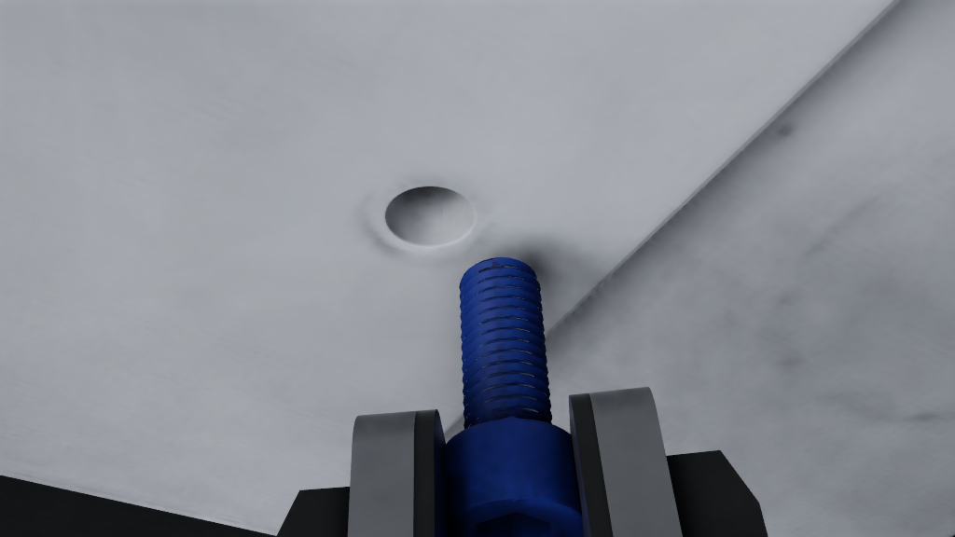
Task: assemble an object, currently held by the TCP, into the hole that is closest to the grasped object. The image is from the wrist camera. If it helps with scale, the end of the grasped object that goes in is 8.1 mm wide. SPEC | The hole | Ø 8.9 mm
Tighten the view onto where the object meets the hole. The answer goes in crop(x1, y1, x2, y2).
crop(180, 10, 700, 530)
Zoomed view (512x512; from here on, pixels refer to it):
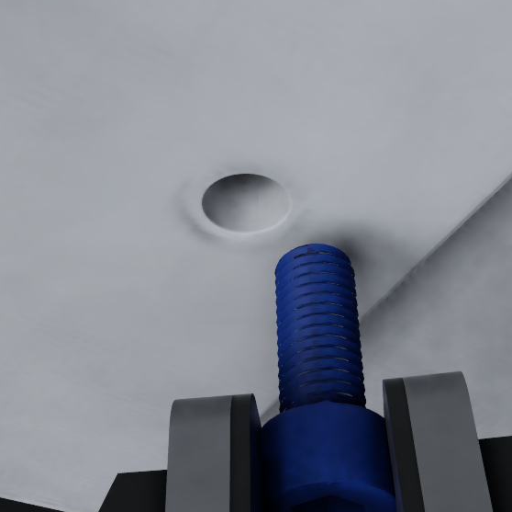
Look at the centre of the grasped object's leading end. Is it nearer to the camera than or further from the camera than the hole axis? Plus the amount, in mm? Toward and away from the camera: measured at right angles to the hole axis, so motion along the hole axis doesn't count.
further, 4.2 mm
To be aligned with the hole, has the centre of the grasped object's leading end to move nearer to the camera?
yes
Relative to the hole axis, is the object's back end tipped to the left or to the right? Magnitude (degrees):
right, 1 degree
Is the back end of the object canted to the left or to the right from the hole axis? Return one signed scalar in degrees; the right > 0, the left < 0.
1
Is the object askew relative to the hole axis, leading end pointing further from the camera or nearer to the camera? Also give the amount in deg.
further, 1 degree
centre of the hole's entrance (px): (246, 205)
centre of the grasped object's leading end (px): (314, 269)
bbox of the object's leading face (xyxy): [274, 243, 353, 294]
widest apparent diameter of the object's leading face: 79 px
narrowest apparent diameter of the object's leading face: 50 px
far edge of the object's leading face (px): (313, 294)
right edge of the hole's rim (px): (290, 204)
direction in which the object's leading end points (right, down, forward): [-0.03, -0.76, 0.65]
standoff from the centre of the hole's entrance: 5.4 mm
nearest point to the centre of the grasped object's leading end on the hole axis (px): (246, 245)
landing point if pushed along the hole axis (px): (312, 230)
